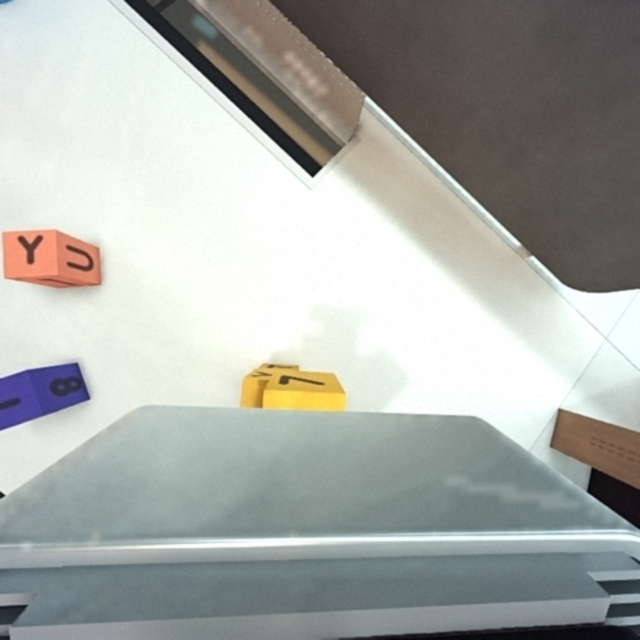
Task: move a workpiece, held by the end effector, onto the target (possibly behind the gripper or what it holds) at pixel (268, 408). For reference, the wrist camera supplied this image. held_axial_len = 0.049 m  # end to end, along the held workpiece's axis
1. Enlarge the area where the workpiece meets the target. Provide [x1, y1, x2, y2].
[220, 270, 420, 470]
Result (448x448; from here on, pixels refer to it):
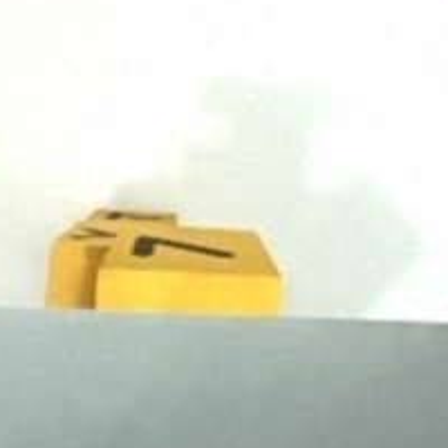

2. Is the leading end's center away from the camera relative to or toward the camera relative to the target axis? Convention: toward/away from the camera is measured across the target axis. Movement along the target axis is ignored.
Toward

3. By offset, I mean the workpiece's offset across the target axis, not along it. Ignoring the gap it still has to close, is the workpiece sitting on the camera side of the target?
Yes

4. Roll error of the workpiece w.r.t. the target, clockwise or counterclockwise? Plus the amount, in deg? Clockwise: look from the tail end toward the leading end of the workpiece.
1° counterclockwise

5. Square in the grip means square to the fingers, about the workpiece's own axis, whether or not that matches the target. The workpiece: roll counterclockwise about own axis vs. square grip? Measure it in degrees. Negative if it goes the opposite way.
0

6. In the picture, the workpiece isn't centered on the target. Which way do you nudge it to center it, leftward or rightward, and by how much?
Leftward, 28 mm
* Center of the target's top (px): (107, 309)
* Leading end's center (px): (185, 293)
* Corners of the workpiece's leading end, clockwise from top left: (123, 222), (256, 230), (246, 361), (113, 357)
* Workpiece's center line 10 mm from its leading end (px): (185, 304)
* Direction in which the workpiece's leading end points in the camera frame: [-0.08, 0.00, 1.00]
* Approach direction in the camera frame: [-0.10, 0.05, 0.99]
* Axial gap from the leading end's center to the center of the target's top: 17 mm
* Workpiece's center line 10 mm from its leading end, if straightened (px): (186, 302)
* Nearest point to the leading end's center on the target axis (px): (100, 326)
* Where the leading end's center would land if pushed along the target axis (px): (184, 278)
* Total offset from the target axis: 33 mm
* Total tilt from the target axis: 3°
